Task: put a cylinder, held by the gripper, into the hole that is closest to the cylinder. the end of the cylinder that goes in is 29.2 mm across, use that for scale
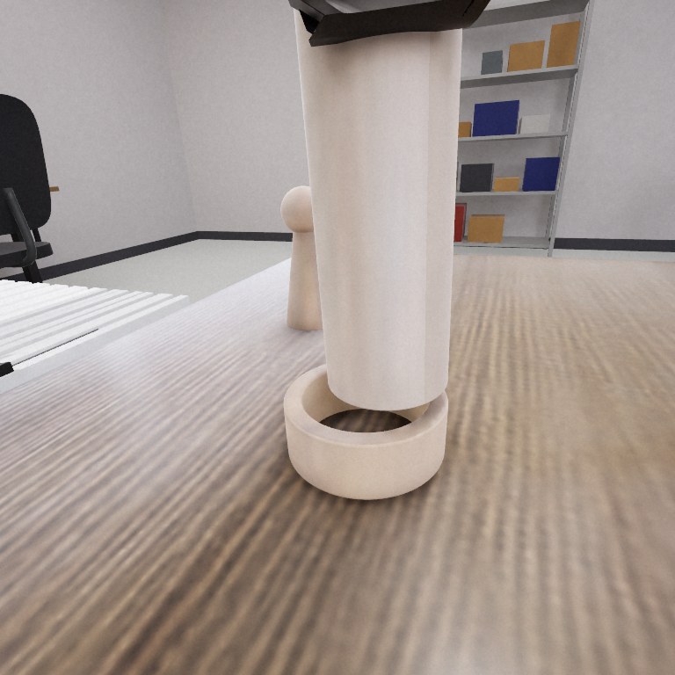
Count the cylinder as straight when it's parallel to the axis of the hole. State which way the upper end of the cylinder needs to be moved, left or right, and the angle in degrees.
Right, 2 degrees

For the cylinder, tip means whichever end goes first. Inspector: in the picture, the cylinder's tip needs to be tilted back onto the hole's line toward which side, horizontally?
Left

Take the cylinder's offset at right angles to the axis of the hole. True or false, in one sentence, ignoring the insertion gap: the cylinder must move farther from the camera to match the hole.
False, it must not move farther from the camera.

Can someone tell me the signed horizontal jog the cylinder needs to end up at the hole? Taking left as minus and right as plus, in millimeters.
-5.5 mm

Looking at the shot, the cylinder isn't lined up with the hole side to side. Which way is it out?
Right
